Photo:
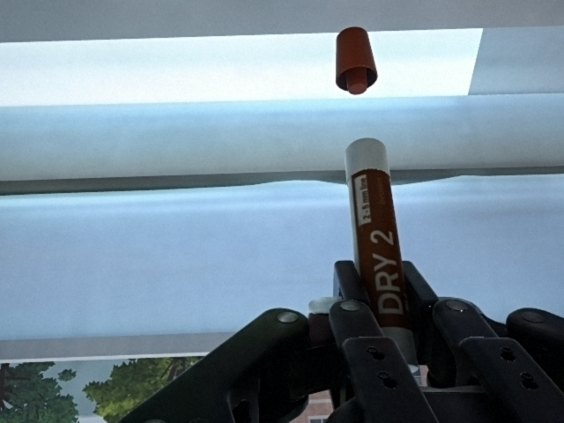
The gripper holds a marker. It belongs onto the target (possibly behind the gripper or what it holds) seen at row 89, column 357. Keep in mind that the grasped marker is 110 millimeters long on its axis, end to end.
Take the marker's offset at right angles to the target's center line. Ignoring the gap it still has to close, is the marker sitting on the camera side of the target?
No
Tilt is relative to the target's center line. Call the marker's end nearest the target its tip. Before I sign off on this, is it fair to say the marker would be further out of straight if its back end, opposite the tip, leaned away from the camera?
No
